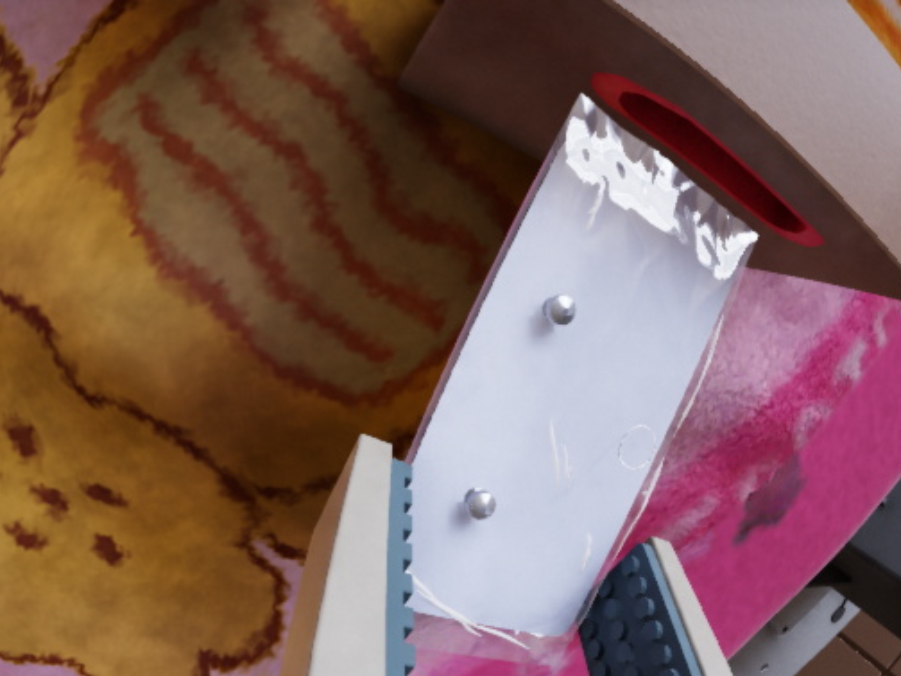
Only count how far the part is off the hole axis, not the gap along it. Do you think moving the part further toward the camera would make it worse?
Yes
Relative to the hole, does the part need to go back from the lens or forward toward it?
Back from the lens, 4.8 mm.
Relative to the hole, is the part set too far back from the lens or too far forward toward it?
Too far forward toward the lens, 4.8 mm.
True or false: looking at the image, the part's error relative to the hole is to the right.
False
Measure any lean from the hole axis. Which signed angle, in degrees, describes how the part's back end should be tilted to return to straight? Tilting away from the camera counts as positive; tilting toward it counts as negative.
+5.9°
